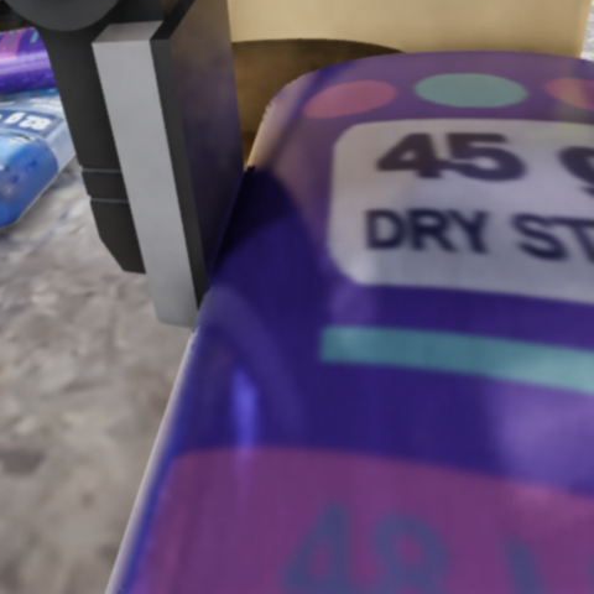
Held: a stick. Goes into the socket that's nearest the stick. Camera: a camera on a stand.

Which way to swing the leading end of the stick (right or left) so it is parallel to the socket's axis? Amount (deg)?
0 degrees

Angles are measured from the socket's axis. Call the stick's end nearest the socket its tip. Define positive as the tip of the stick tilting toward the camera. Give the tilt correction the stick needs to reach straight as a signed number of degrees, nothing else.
3

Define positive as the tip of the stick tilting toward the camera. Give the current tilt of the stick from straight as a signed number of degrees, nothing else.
-3

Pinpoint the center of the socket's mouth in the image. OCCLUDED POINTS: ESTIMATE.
(279, 119)

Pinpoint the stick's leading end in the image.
(441, 140)

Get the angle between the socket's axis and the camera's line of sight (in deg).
28 degrees

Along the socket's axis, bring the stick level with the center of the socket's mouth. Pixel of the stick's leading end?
(438, 128)

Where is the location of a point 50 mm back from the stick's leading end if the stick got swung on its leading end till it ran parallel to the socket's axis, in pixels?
(525, 471)
